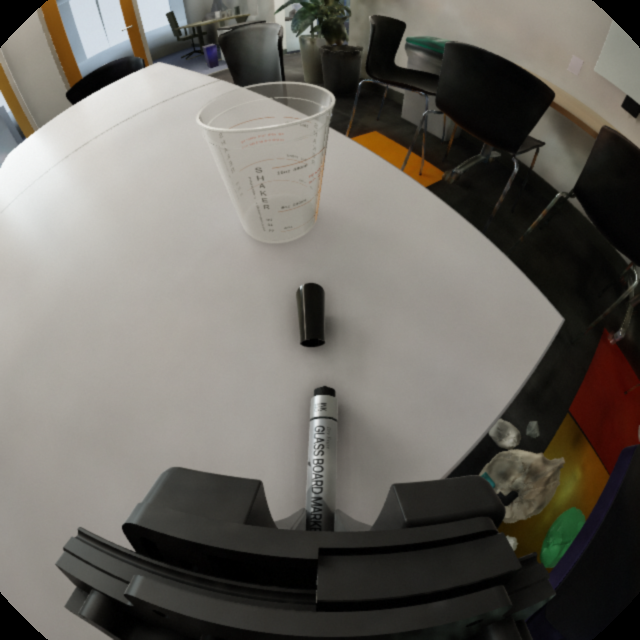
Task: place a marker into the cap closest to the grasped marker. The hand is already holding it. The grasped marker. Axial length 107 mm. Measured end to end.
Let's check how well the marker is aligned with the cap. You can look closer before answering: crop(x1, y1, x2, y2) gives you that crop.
crop(280, 310, 450, 480)
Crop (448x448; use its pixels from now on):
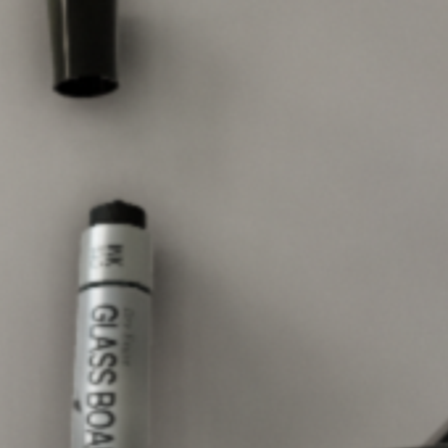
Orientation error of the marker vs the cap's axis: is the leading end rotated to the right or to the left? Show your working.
Leading end at (118, 199)
50 mm back along its center line: (111, 410)
If it were straight, that would be at (131, 412)
The difference has a component of 20.4 px to the left
At about 4.65 px/mm, that's 20.4 / 4.65 = 4.4 mm
Its tail end leans asin(4.4 / 50) = 5° that way, so its leading end points to the right
Answer: Right
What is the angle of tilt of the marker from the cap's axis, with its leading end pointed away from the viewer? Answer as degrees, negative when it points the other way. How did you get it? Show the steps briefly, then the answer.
If it were straight, the marker would be seen about 79° from end-on
It's seen about 65° from end-on
Its tail end leans 79 - 65 = 14° toward the viewer, so its leading end points away from the viewer
Answer: 14
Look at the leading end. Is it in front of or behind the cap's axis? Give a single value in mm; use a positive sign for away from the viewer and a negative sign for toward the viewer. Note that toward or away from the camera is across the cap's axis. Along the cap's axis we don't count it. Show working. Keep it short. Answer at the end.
Leading end at (118, 199), cap at (86, 87)
Gap along the axis ≈ 27.7 mm
Pushed straight in, it lands at (111, 89)
Its miss has a component of 3.3 px away from the viewer
Scale that way ≈ 1.37 px/mm
Offset = 3.3 / 1.37 = 2.4 mm
Answer: 2.4
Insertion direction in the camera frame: [-0.06, -0.91, 0.41]
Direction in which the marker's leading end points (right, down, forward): [0.04, -0.78, 0.62]
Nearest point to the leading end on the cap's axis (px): (91, 199)
